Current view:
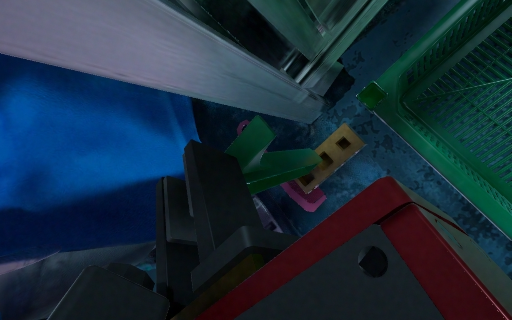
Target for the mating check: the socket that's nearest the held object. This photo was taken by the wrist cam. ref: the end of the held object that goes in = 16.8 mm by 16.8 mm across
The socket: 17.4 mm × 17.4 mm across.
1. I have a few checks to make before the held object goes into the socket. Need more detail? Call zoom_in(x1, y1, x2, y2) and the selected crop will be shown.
zoom_in(270, 110, 370, 210)
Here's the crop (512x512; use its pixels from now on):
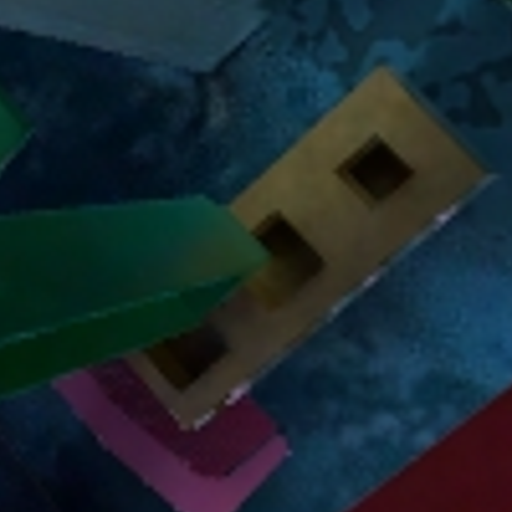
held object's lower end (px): x=223, y=254
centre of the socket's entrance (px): x=273, y=261
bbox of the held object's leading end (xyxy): [173, 202, 275, 305]
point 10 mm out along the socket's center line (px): x=262, y=263
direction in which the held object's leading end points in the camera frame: [0.48, -0.07, 0.87]
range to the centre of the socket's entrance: 31.6 cm
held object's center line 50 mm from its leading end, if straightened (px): x=152, y=267
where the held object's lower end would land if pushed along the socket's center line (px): x=230, y=253
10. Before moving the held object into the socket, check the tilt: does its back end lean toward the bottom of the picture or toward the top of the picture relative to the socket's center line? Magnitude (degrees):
down, 0.8 degrees
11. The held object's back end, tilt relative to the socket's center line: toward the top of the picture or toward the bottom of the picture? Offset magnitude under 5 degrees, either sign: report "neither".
neither
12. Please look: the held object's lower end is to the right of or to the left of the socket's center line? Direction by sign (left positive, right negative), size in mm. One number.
10.1
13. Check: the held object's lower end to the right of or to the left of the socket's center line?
left
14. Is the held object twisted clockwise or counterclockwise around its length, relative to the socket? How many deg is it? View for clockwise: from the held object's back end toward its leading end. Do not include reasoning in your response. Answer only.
0.0 degrees
